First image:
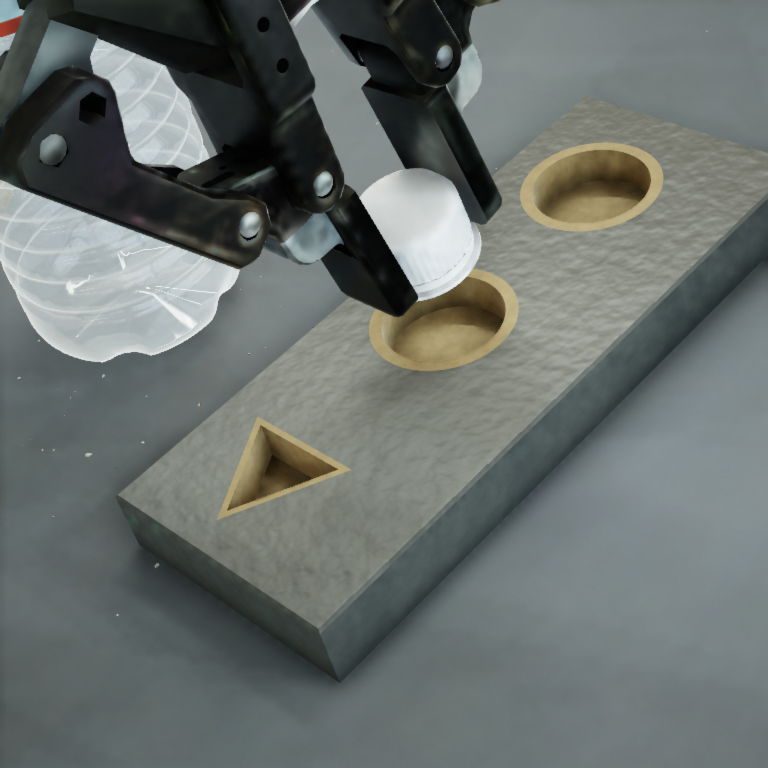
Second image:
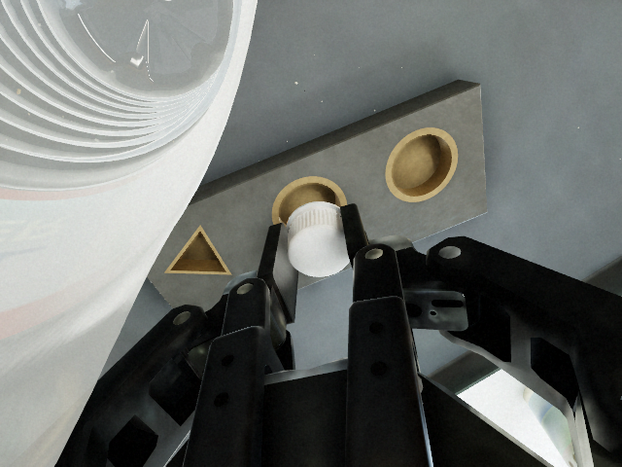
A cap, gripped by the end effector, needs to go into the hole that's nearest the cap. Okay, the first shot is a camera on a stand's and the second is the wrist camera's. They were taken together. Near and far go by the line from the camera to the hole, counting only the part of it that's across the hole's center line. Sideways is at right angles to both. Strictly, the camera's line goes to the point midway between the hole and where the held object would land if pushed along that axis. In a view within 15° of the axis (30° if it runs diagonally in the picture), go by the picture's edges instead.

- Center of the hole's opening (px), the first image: (443, 317)
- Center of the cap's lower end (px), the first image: (424, 255)
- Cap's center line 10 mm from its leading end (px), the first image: (411, 227)
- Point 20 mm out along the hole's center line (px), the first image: (426, 252)
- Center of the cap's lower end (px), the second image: (318, 229)
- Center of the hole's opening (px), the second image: (310, 212)
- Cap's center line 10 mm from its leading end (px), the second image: (319, 243)
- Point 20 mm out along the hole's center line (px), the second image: (319, 234)
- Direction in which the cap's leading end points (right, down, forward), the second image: [-0.03, -0.59, 0.81]
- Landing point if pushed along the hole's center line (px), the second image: (310, 209)
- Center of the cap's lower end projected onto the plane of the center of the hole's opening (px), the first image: (439, 314)

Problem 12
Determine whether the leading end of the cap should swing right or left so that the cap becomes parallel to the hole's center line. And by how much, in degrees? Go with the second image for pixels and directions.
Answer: 11 deg left

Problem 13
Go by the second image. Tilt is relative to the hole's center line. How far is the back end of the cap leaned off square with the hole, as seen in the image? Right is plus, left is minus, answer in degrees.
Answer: -11°

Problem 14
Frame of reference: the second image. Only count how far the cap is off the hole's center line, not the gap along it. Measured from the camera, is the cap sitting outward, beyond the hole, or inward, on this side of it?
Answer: Inward

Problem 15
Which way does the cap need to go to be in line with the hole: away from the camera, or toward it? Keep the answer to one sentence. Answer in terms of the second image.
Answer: It needs to go away from the camera.
